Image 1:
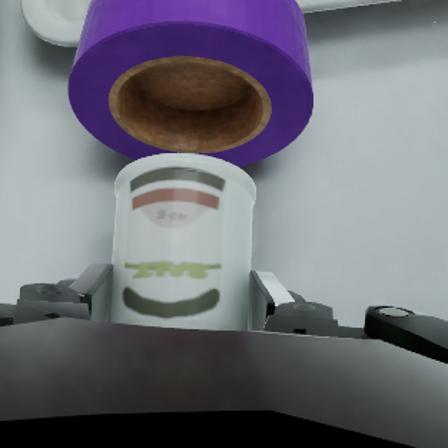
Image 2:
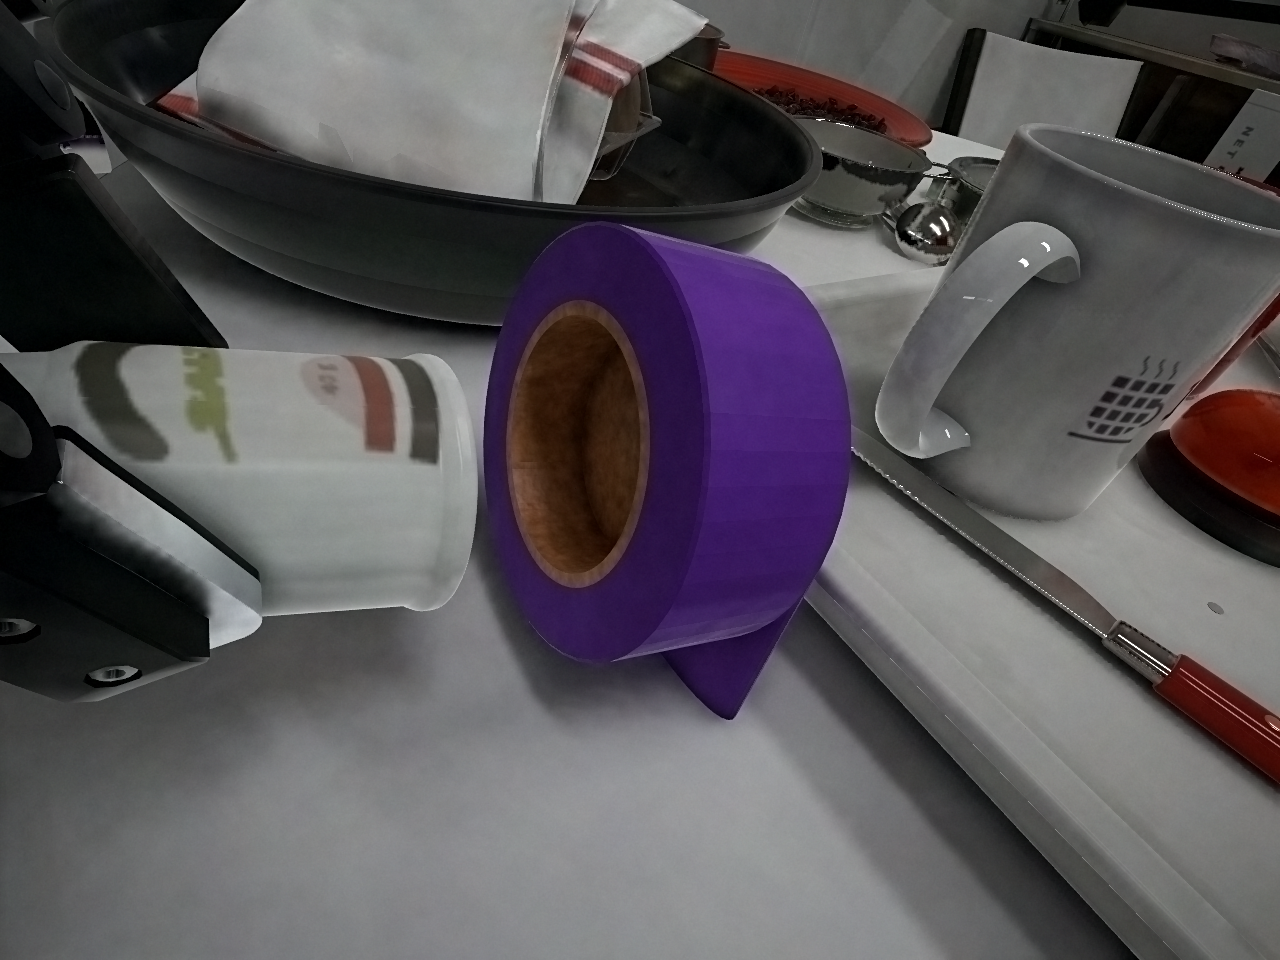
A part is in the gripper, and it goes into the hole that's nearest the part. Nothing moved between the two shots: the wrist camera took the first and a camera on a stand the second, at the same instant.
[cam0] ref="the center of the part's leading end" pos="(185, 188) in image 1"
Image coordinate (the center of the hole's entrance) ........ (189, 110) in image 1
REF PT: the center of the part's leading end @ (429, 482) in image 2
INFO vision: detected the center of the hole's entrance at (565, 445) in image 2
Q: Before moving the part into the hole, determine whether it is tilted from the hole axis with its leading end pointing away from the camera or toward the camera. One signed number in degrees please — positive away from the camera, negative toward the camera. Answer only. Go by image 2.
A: 1

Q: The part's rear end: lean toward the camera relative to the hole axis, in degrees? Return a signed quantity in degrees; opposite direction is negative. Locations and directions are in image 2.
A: 1

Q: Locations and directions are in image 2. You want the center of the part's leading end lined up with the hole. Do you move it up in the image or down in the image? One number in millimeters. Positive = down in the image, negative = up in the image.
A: -6.8

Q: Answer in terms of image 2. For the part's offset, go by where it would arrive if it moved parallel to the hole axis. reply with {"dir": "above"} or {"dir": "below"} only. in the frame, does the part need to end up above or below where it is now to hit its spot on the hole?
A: {"dir": "above"}

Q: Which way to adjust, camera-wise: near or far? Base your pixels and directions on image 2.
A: Near.

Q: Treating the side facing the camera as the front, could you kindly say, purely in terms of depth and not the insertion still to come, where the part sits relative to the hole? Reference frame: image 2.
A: Behind it

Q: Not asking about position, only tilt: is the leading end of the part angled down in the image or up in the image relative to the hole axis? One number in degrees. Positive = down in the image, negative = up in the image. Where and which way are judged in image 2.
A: 0
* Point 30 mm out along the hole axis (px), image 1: (183, 192)
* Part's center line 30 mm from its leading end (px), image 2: (233, 483)
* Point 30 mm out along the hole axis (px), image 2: (404, 441)
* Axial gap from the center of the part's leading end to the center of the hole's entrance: 23.4 mm
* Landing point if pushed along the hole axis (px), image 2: (547, 480)
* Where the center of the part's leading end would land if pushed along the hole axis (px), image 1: (189, 128)
